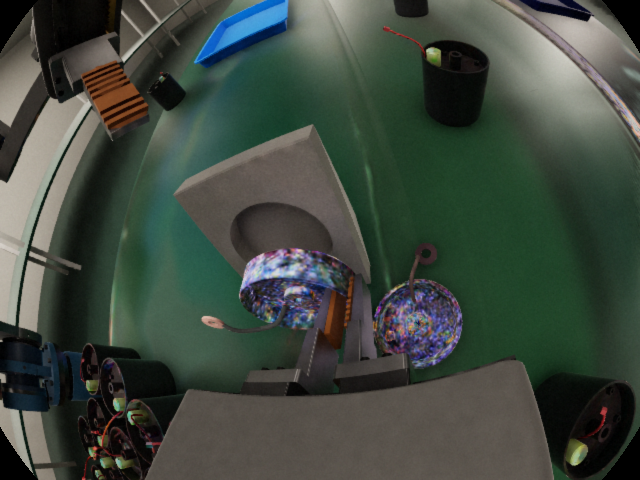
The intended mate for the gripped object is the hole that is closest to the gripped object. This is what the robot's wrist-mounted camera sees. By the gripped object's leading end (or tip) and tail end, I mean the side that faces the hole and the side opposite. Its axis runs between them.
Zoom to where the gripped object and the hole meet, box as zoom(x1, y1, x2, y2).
zoom(190, 110, 450, 370)
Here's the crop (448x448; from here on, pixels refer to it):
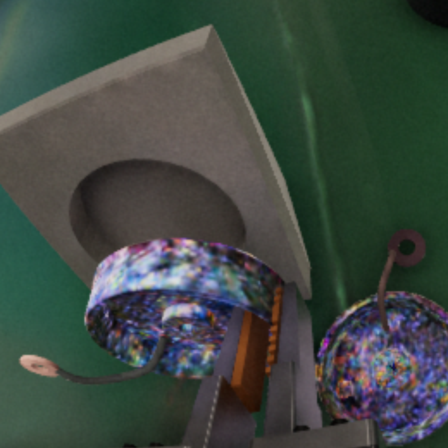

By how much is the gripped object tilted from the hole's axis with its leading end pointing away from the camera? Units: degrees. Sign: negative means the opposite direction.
-4

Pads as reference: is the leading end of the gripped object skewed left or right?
right

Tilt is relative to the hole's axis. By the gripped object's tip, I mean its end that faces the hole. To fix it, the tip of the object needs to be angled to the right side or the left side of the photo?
It needs to be angled to the right side.

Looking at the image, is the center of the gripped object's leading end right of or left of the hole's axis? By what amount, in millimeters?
20 mm right

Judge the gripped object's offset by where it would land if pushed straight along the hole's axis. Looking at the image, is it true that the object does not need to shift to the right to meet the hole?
Yes

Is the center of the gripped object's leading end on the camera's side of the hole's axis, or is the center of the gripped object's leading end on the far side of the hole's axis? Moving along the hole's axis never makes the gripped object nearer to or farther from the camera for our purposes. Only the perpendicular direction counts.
camera's side

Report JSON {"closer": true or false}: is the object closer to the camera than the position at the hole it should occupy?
{"closer": true}
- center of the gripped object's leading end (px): x=191, y=296
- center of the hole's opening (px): x=155, y=233
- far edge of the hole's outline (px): x=146, y=285
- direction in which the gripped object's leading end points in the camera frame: [0.06, -0.75, 0.66]
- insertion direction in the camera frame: [0.08, -0.70, 0.71]
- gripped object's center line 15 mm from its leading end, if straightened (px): x=186, y=329
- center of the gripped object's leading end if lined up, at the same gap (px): x=138, y=294
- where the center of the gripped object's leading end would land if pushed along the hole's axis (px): x=201, y=232
